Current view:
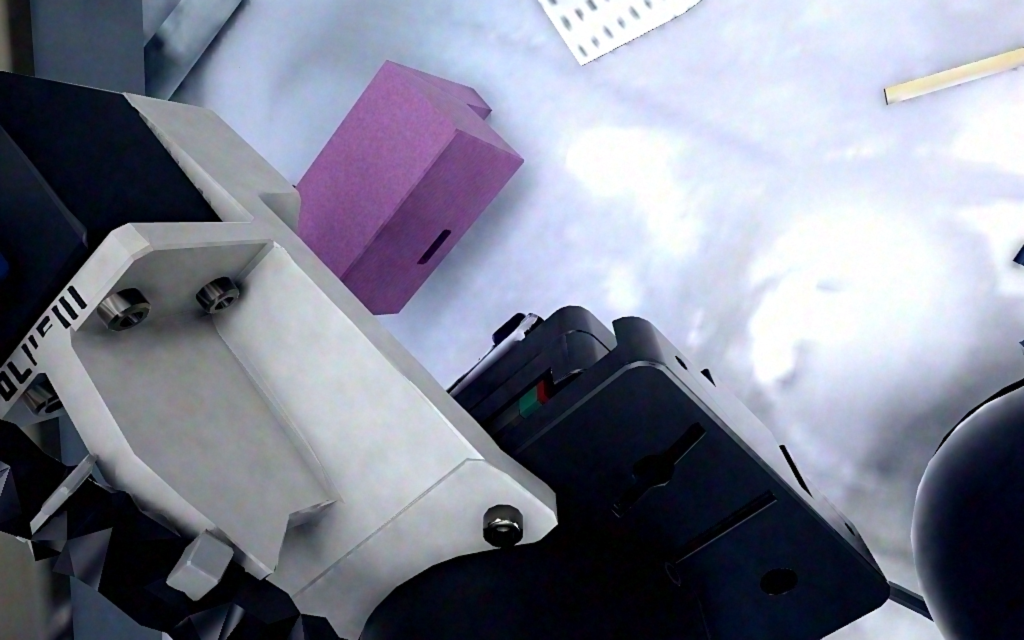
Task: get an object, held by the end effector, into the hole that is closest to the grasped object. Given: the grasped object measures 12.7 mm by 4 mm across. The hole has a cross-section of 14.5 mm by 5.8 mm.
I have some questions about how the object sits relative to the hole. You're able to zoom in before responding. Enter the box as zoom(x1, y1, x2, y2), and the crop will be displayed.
zoom(380, 210, 560, 390)
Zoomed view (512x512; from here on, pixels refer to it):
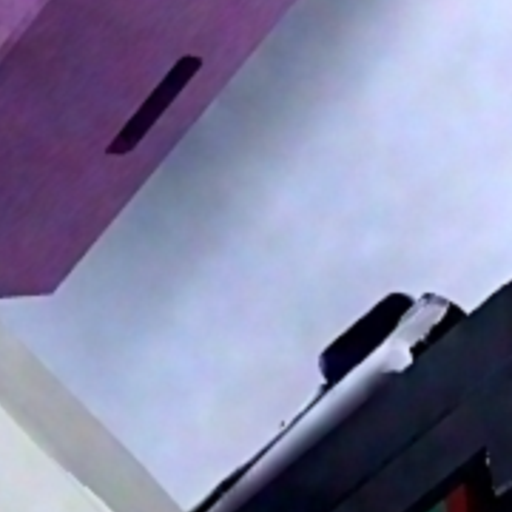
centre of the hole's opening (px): (154, 105)
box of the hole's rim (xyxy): [101, 54, 207, 155]
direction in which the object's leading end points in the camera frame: [-0.54, -0.78, 0.31]
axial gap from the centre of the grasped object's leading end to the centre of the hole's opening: 34 mm
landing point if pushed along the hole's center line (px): (149, 99)

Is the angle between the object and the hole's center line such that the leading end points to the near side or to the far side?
far side

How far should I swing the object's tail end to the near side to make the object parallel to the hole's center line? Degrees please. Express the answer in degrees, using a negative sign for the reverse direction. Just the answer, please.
-5

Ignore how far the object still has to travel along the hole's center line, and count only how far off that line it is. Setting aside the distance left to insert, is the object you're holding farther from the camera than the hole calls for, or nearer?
Nearer

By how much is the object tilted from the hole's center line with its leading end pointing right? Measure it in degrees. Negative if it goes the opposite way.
9

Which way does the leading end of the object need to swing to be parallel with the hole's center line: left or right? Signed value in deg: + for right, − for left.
-9
